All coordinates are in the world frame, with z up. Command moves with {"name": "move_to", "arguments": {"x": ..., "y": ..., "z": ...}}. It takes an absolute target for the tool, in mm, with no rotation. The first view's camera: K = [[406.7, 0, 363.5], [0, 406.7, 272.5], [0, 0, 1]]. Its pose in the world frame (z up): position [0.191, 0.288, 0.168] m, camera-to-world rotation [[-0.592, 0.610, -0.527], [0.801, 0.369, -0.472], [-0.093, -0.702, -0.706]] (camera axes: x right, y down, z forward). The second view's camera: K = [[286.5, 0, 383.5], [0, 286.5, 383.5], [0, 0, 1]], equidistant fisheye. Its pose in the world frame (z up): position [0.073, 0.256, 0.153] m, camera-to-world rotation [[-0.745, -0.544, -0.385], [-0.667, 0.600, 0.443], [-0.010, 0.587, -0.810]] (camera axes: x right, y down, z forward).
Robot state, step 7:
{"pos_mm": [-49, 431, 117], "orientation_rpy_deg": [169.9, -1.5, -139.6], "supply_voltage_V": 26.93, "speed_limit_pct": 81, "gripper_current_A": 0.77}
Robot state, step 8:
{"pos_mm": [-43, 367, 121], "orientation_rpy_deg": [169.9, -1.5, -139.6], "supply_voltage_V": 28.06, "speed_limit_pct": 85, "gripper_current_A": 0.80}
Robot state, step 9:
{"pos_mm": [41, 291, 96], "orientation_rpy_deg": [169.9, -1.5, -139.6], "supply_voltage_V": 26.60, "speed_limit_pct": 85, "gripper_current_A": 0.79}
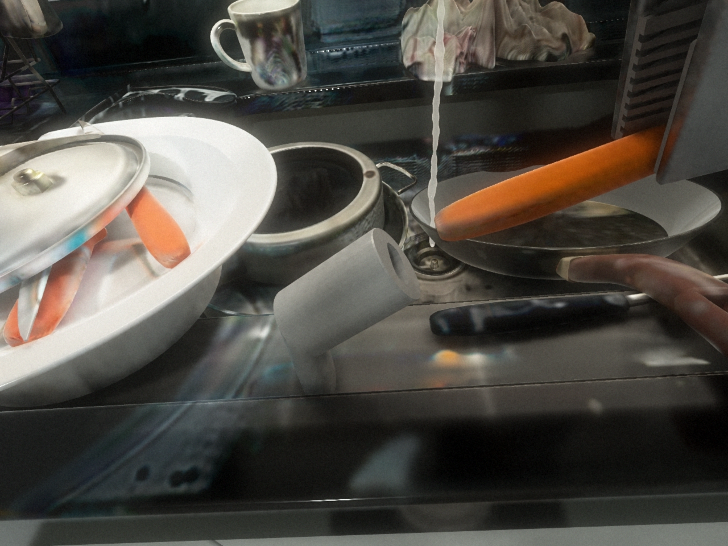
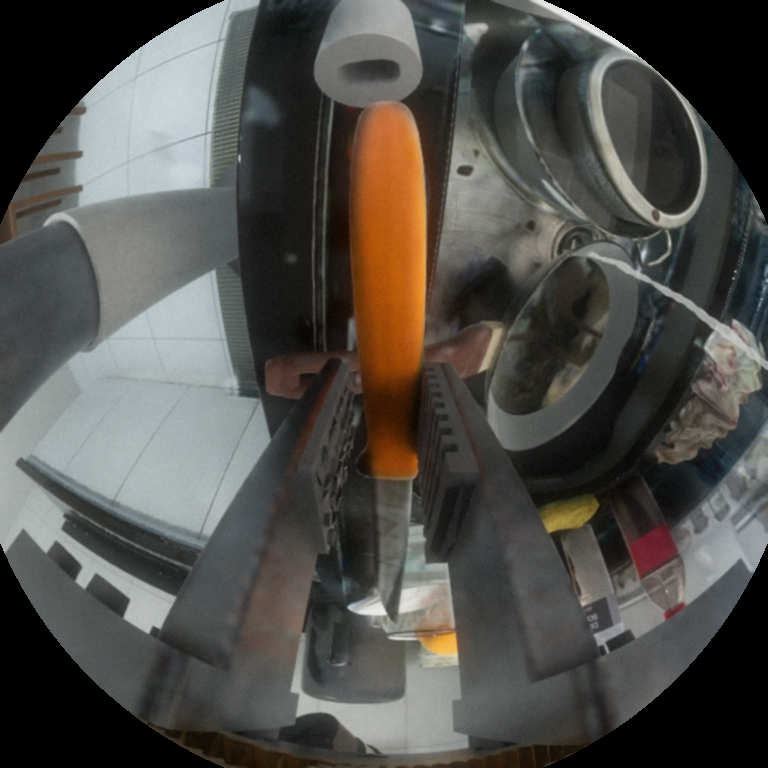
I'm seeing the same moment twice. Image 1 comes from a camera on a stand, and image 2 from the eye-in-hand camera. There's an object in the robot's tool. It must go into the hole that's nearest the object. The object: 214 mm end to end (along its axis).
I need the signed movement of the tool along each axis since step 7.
[90, -140, -21]

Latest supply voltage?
26.60 V

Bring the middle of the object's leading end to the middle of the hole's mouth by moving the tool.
{"name": "move_to", "arguments": {"x": 55, "y": 283, "z": 87}}
